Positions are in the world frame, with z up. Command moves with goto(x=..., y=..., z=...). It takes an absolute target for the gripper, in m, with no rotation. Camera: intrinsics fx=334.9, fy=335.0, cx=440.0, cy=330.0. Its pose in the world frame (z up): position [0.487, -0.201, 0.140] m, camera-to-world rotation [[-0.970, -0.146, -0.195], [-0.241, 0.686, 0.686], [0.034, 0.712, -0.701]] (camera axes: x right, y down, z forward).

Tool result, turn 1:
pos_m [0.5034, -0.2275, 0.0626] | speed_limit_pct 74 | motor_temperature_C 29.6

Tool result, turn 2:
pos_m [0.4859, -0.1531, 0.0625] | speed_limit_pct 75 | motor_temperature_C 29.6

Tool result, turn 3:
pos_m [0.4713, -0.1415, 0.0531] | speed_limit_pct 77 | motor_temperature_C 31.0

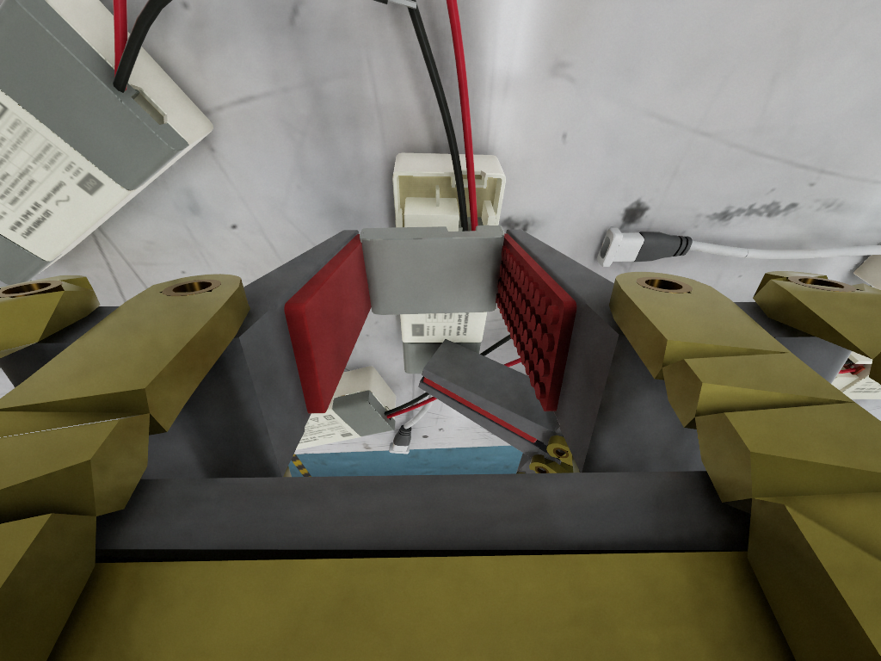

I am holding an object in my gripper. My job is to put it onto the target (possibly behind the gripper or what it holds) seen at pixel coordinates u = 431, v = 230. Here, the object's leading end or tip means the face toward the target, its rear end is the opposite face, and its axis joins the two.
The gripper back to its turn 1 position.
goto(x=0.5034, y=-0.2275, z=0.0626)
